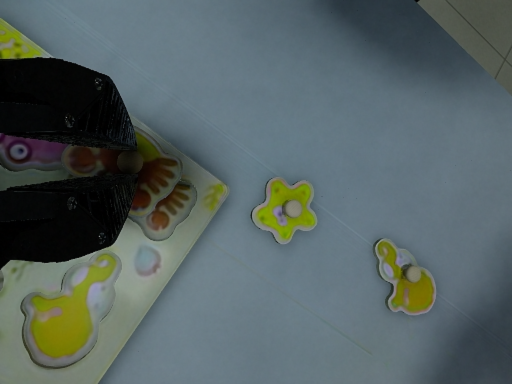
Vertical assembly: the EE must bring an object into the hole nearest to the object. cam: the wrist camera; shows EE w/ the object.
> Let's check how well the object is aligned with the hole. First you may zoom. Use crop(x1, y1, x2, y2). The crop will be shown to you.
crop(60, 0, 320, 260)
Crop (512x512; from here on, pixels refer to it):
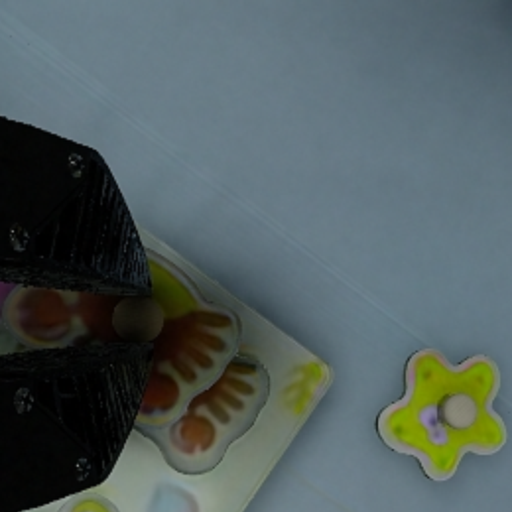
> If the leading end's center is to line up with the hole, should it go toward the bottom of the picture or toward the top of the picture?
down
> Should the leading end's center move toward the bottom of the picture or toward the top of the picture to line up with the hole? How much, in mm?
14 mm down
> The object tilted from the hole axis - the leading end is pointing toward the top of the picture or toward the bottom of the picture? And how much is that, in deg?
9° up
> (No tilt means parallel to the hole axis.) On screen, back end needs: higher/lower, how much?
Higher, 9°
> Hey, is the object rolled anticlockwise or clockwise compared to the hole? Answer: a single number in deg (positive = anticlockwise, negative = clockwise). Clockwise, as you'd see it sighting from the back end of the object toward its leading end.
-1
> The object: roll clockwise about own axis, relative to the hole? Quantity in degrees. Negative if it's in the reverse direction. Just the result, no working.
1
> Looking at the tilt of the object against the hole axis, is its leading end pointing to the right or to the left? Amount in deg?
4° left
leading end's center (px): (127, 322)
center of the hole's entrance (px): (169, 379)
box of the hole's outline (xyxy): [62, 283, 270, 472]
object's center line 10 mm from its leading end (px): (129, 323)
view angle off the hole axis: 4°
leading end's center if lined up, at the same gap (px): (171, 373)
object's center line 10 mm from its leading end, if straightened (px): (126, 317)
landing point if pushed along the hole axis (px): (130, 334)
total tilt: 10°
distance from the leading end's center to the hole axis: 19 mm
